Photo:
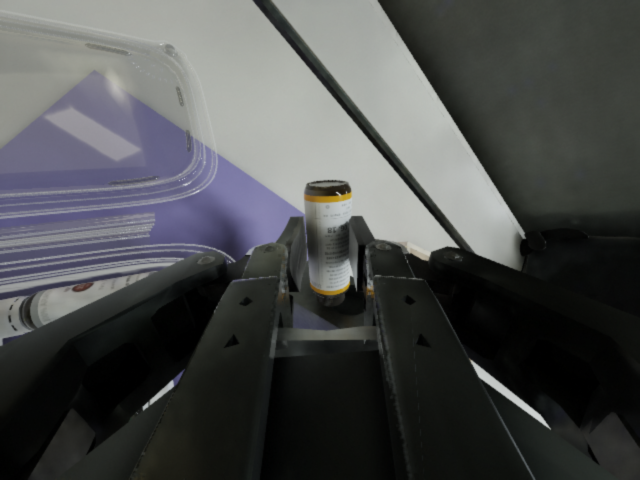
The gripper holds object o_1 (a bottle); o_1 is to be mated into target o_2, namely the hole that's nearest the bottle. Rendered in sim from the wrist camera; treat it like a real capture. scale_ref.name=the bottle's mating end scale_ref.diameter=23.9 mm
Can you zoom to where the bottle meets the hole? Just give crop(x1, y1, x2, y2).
crop(200, 160, 420, 380)
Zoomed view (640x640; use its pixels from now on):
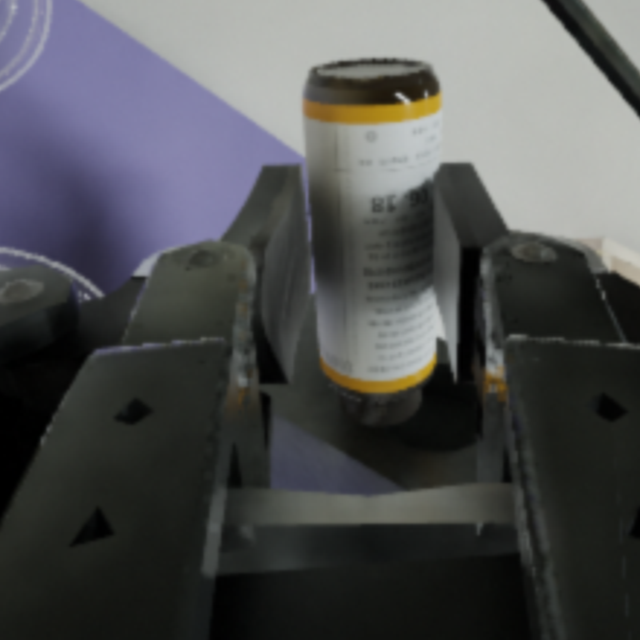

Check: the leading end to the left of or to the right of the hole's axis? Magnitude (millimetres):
left, 11.9 mm

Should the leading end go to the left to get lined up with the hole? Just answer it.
no

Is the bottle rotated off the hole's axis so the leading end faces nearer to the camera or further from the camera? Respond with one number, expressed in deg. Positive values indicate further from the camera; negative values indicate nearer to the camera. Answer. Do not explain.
-5

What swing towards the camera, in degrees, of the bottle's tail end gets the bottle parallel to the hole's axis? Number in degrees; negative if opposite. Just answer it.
5

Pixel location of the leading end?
x=378, y=397

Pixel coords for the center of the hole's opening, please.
x=433, y=403

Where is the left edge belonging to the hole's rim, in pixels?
x=372, y=401

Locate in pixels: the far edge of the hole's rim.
x=431, y=362

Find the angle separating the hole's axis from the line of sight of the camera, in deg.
45 degrees

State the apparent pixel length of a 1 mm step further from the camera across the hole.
3.4

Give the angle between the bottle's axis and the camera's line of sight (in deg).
51 degrees

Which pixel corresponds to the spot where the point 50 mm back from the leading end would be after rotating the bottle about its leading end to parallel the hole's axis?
x=372, y=188

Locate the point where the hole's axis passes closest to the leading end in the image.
x=433, y=393

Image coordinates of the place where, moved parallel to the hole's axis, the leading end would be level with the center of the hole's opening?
x=378, y=407
